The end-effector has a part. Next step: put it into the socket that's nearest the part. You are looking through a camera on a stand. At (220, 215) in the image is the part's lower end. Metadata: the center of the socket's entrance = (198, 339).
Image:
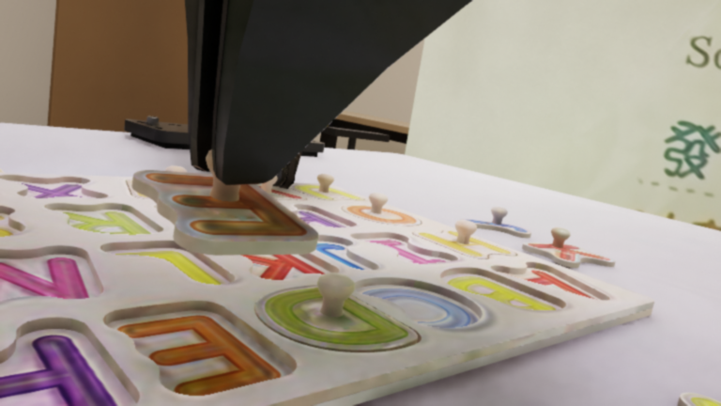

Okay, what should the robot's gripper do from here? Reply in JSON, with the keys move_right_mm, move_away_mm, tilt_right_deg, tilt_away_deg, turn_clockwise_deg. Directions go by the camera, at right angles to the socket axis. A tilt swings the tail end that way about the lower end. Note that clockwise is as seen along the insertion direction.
{"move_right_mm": -1.3, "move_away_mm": 1.5, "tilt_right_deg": -3, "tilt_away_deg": 5, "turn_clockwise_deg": -8}

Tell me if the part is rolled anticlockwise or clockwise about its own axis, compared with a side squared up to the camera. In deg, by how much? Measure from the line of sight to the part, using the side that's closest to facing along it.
Anticlockwise, 23.9°

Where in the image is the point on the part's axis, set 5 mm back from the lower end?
(224, 194)

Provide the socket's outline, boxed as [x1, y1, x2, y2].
[104, 300, 296, 394]

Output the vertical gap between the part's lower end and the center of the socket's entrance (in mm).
31.1 mm

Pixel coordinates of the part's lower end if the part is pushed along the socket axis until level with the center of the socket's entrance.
(203, 342)

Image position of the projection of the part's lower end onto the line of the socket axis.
(214, 212)
